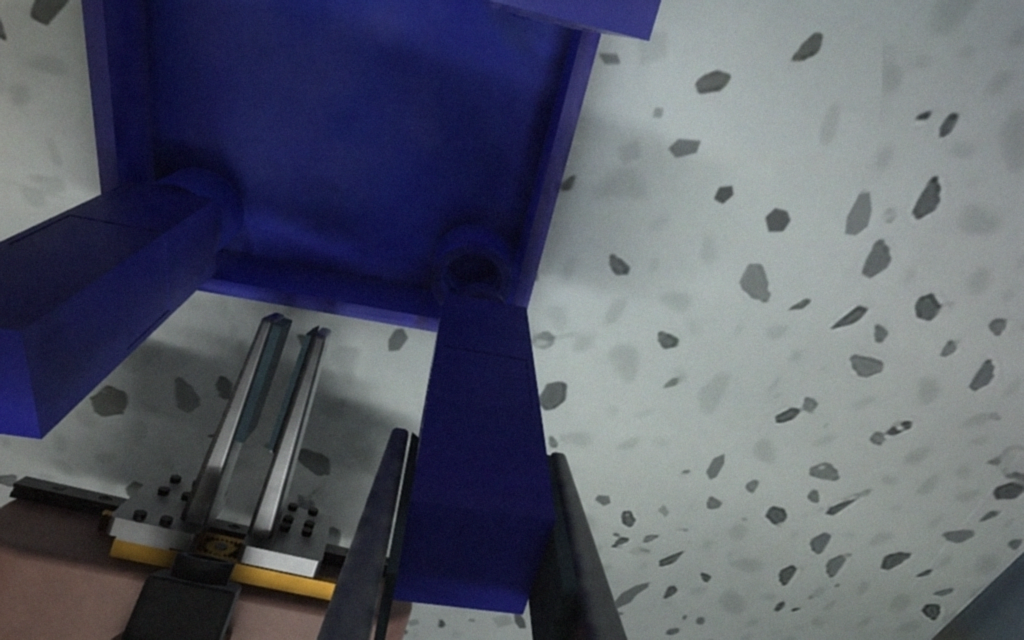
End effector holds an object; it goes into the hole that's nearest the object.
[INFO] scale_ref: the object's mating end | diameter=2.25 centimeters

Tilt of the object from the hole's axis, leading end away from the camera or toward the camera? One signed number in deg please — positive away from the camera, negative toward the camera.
+0.8
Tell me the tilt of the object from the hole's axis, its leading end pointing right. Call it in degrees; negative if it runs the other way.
+0.3
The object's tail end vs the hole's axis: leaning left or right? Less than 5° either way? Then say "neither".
neither
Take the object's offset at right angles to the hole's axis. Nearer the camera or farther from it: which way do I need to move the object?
Nearer the camera.
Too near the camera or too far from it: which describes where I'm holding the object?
Too far from it.
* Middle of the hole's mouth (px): [471, 283]
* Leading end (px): [478, 305]
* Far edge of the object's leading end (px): [477, 327]
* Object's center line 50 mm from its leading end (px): [476, 371]
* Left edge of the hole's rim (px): [439, 281]
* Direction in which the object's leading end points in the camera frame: [-0.04, -0.46, 0.89]
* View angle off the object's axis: 25.7°
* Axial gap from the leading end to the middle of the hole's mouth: 2.3 mm
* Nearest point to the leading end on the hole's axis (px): [471, 285]
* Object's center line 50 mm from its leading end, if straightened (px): [477, 373]
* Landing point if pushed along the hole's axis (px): [478, 302]
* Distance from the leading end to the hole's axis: 9.3 mm
